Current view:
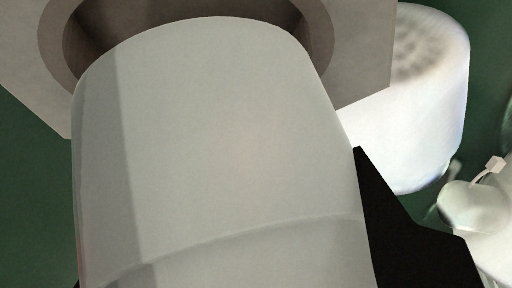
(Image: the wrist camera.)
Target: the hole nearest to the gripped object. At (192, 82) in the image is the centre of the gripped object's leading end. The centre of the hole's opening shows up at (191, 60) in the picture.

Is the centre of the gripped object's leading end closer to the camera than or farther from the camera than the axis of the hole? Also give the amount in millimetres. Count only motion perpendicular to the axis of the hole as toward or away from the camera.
0 mm
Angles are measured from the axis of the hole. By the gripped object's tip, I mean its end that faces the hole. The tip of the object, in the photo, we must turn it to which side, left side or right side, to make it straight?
right
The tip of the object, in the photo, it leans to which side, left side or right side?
left
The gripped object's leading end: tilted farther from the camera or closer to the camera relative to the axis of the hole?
Closer
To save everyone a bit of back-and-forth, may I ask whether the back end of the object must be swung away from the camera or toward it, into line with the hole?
Toward
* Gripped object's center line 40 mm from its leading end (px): (233, 250)
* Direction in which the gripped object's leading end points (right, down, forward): [-0.26, -0.89, 0.37]
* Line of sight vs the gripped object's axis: 60°
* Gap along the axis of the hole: 6 mm
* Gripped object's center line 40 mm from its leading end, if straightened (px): (196, 253)
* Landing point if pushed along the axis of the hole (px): (191, 60)
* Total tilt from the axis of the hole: 11°
